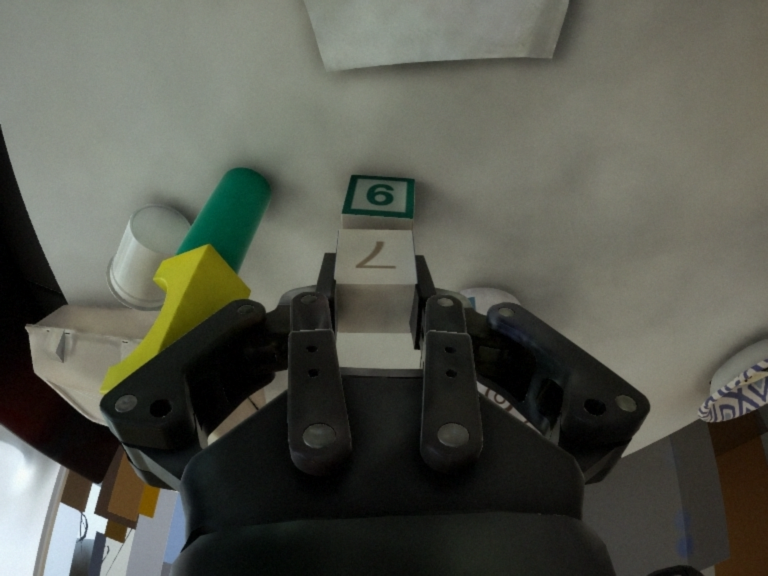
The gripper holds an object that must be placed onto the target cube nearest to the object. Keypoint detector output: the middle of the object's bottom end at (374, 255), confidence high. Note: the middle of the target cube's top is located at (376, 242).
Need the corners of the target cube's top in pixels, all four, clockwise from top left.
(340, 213), (414, 218), (408, 269), (343, 264)
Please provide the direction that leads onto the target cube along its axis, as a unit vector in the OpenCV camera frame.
[0.08, -0.76, 0.65]
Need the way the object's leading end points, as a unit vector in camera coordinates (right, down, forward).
[-0.02, -0.74, 0.67]
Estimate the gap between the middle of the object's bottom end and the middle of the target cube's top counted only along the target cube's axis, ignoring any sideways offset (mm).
5.7 mm
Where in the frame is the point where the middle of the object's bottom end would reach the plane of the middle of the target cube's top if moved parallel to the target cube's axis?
(376, 246)
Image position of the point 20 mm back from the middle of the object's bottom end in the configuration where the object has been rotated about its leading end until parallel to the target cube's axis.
(370, 291)
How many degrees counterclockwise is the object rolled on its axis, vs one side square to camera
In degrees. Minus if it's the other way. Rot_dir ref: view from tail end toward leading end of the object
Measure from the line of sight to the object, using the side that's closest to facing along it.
-1
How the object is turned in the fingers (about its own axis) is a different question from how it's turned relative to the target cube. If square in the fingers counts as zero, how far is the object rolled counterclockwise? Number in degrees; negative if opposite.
1
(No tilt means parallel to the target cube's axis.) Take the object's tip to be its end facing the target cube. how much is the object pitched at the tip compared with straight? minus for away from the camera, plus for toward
-2°
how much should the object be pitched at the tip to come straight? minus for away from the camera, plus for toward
+2°
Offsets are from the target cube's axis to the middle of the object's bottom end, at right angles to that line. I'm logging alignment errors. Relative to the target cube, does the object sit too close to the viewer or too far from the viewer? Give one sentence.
It sits too far from the viewer.
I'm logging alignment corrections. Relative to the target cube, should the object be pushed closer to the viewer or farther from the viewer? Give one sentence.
It should be pushed closer to the viewer.
